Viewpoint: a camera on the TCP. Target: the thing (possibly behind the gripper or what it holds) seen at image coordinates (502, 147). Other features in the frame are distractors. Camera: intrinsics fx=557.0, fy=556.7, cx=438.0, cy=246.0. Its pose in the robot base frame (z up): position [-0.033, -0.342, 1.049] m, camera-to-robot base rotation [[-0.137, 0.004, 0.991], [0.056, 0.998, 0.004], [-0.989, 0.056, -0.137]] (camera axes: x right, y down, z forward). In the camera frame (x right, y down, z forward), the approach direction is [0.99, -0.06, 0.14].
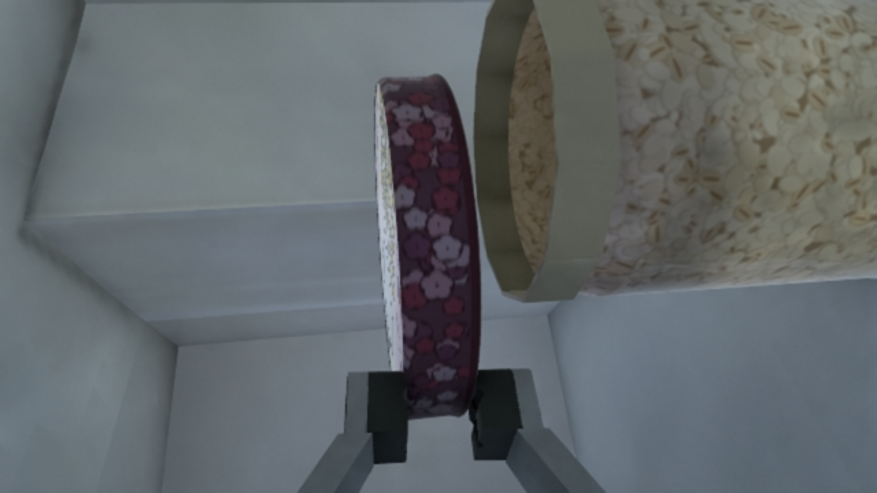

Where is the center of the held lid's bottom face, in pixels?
(444, 245)

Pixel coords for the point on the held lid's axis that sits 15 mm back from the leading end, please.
(396, 248)

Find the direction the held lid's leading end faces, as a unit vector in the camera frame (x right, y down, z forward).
[0.99, -0.07, 0.15]

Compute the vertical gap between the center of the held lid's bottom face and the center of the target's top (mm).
18.2 mm

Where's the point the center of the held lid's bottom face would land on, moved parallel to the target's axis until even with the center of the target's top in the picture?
(500, 242)

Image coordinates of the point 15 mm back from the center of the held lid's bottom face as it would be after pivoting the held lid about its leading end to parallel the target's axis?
(396, 248)

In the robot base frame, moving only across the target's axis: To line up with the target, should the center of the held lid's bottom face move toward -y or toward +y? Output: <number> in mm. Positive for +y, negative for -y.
-28.7

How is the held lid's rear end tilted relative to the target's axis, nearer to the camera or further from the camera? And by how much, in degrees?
nearer, 1°

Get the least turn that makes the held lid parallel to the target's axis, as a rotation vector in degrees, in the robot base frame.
[1, 1, 0]

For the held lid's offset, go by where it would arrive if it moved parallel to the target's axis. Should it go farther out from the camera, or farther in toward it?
Farther in toward the camera, 6.4 mm.

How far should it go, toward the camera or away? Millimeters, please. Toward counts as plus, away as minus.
+6.4 mm

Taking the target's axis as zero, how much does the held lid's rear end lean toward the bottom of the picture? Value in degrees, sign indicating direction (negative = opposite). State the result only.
+1

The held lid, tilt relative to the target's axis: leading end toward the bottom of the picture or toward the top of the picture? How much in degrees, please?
up, 1°
